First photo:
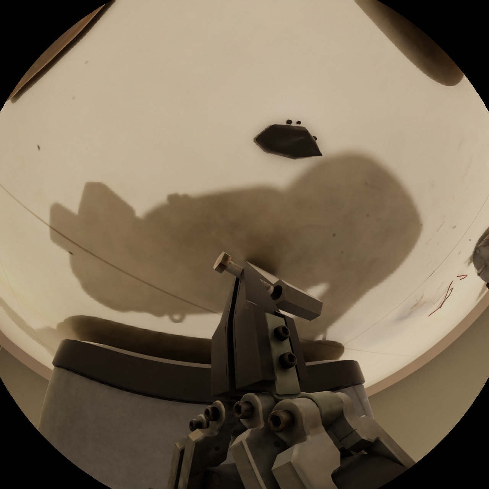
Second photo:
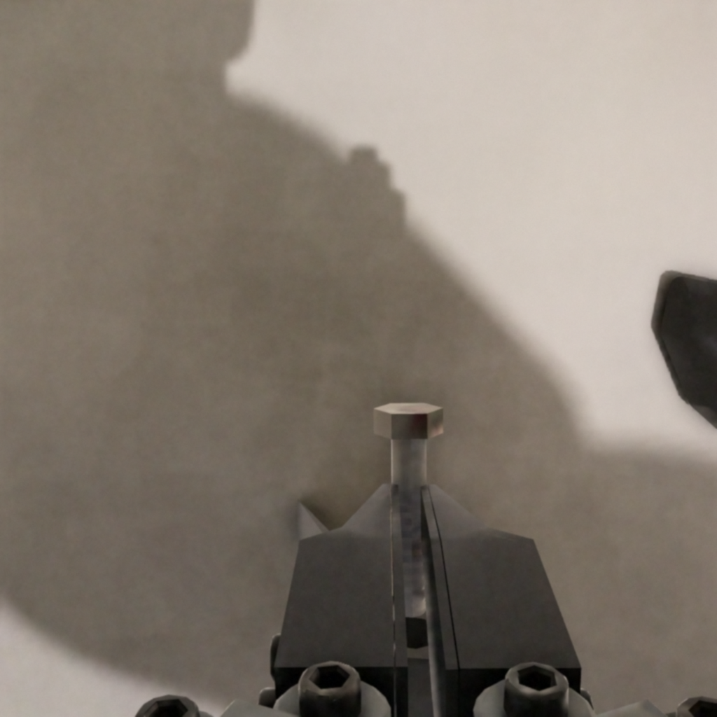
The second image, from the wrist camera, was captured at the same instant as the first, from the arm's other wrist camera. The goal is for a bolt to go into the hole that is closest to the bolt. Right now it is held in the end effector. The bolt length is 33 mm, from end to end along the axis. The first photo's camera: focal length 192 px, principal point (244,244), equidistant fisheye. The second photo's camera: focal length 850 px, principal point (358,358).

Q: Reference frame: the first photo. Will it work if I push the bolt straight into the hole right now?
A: Not yet. Tilt the bolt's back end 4 degrees down in the image and 7 degrees closer to the camera, pivoting on its leading end. Then slide it straight in.
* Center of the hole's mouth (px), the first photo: (276,292)
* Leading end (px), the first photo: (271,290)
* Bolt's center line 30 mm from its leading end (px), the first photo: (224,263)
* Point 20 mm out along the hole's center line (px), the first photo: (248,279)
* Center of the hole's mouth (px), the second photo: (411,632)
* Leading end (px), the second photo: (409,611)
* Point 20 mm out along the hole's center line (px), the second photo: (412,520)
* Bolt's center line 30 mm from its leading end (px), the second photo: (408,429)
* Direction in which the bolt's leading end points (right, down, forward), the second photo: [0.01, 0.99, 0.11]
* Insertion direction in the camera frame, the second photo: [0.00, 0.97, 0.25]
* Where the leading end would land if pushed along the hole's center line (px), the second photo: (409,632)
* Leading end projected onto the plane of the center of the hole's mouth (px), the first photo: (276,293)
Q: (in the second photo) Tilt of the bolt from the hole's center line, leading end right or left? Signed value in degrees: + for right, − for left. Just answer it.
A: 1
